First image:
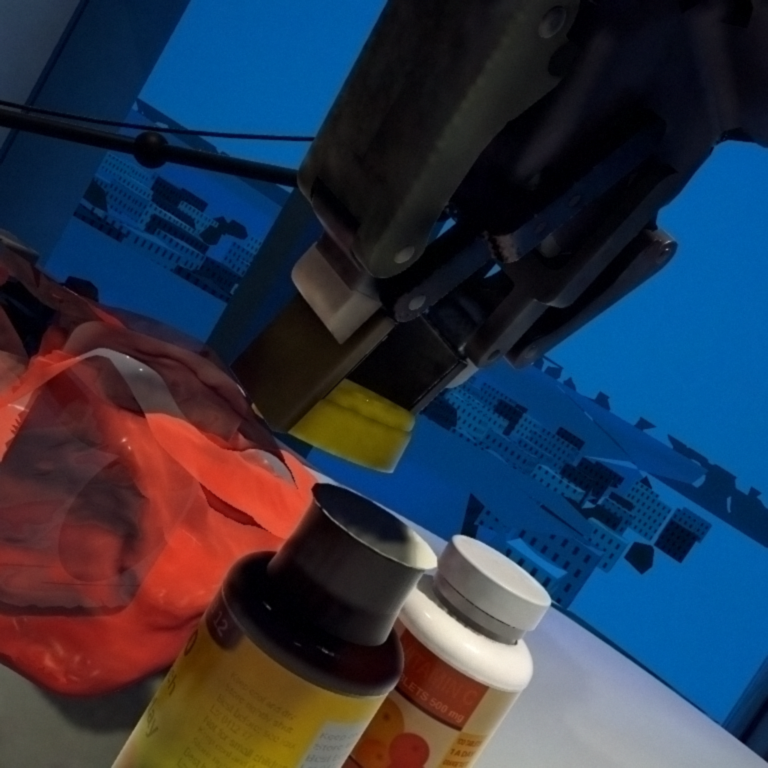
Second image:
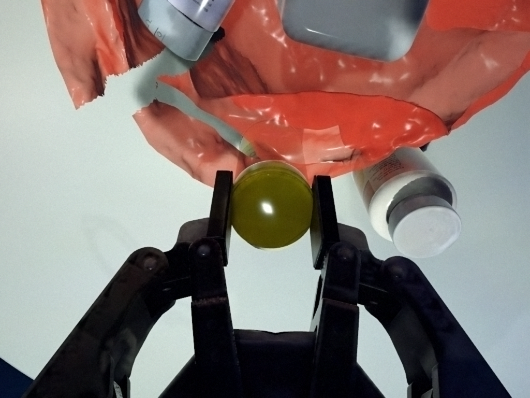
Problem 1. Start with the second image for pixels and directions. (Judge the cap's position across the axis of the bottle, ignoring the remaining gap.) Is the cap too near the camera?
Yes

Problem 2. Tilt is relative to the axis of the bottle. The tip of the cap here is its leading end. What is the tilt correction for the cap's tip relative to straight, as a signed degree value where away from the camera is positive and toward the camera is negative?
-8°

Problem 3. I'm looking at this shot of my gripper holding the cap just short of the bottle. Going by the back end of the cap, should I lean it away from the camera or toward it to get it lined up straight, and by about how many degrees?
Away from the camera, 8°

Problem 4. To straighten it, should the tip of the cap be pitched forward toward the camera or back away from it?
The tip should be pitched forward toward the camera.
